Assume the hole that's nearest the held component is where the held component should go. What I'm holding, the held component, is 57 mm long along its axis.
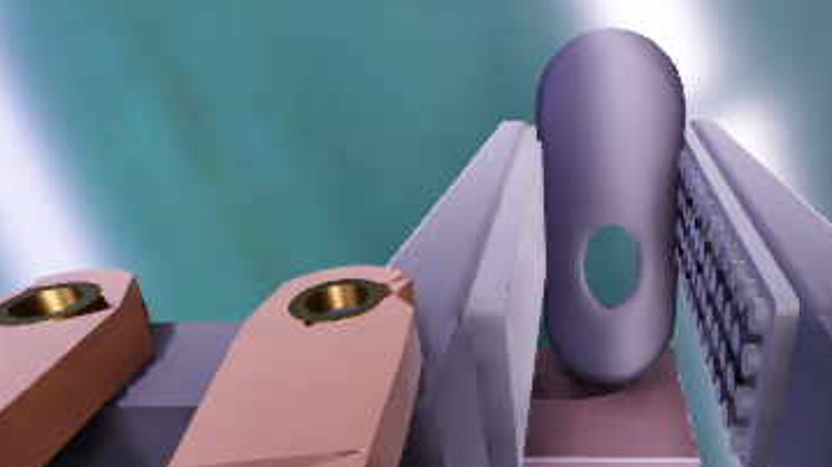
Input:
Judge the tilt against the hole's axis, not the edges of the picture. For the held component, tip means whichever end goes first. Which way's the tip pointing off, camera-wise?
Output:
Toward the camera.
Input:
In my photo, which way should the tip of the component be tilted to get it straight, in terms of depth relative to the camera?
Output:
Away from the camera
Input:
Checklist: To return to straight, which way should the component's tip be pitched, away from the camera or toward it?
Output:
The tip should be pitched 11° away from the camera.
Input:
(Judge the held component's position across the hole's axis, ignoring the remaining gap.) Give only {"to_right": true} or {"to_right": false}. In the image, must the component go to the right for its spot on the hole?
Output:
{"to_right": false}
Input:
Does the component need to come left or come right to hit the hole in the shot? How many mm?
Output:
Left, 8.9 mm
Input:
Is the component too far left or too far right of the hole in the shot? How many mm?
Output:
Right, 8.9 mm
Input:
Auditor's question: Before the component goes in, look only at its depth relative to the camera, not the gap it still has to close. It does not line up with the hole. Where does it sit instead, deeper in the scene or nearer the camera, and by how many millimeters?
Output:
Nearer the camera, 5.1 mm
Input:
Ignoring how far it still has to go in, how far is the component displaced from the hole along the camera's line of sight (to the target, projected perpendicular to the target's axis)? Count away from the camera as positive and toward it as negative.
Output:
-5.1 mm
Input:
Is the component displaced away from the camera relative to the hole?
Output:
No
